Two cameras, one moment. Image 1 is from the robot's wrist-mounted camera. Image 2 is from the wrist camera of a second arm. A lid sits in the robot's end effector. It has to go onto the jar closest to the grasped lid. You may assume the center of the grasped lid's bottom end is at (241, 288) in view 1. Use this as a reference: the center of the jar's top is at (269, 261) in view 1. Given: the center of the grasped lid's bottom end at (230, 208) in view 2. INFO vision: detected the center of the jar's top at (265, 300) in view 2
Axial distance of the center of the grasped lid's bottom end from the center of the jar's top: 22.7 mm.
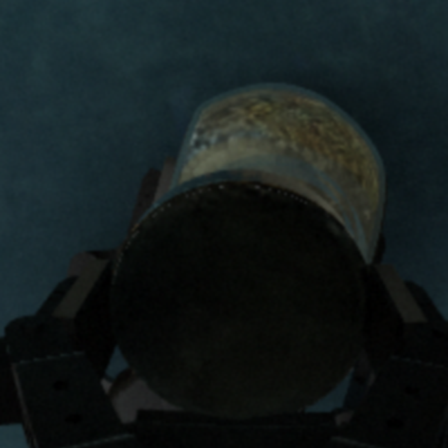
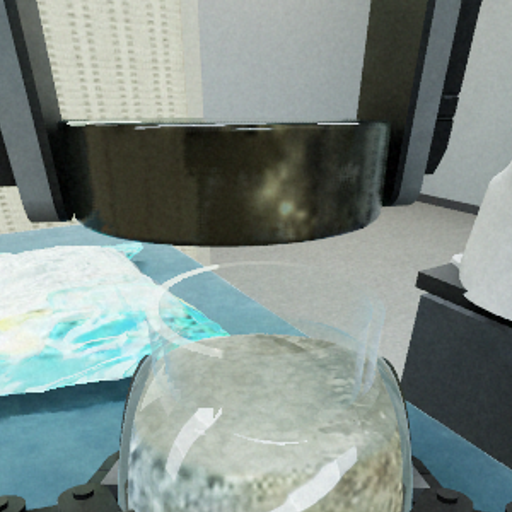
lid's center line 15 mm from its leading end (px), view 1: (240, 310)
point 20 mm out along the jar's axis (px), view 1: (272, 286)
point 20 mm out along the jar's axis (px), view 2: (267, 220)
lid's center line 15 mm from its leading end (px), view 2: (228, 132)
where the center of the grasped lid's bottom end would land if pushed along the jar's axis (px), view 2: (233, 302)
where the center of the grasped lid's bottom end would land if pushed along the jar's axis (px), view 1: (242, 259)
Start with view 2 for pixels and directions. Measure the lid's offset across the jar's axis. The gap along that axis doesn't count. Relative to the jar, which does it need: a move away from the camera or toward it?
away
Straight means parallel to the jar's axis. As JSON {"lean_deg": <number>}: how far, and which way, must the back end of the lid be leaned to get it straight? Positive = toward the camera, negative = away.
{"lean_deg": 2}
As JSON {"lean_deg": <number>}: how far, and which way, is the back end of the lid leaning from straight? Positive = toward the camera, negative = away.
{"lean_deg": -2}
